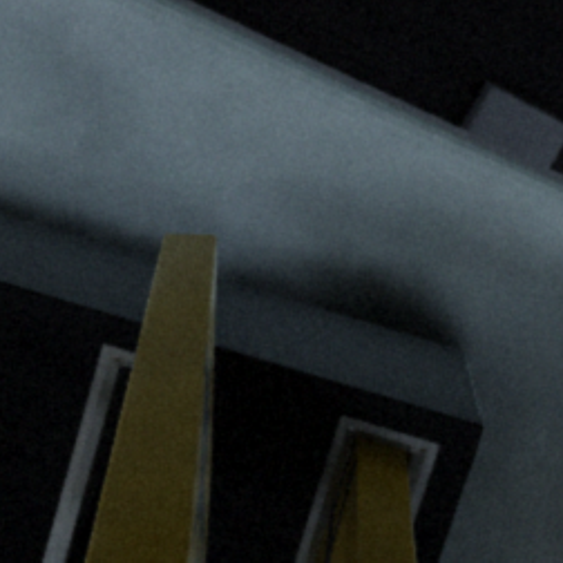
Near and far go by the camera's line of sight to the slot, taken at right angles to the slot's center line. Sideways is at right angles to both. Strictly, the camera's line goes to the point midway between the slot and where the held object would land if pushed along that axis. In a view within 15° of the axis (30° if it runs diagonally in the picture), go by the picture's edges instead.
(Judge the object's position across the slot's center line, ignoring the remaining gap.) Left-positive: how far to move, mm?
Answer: 2.4 mm

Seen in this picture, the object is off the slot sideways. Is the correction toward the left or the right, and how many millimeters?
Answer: Toward the left, 2.4 mm

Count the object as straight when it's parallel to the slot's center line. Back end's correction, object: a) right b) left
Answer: b

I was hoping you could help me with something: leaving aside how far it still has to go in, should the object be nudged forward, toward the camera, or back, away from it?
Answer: back

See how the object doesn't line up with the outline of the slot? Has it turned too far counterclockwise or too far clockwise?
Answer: counterclockwise

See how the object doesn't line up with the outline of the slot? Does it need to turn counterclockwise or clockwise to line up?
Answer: clockwise
